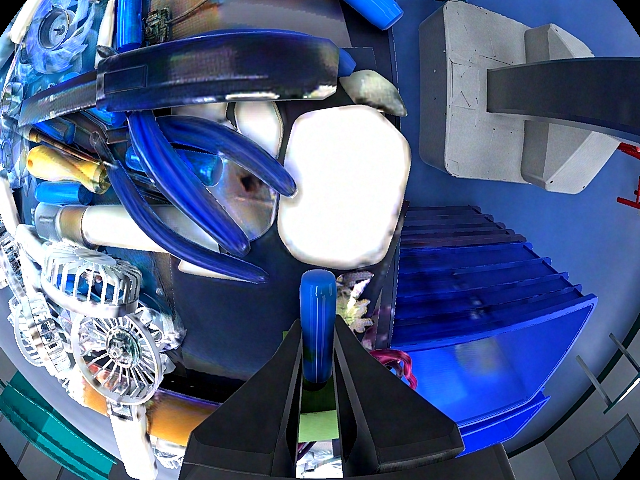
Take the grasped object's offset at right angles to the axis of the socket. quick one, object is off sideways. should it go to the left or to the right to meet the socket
to the left

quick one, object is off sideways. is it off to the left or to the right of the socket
to the right

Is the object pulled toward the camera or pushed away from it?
pushed

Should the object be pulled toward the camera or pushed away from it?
pulled

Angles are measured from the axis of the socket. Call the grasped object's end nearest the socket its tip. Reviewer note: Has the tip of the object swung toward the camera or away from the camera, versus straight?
The tip has swung 4° toward the camera.
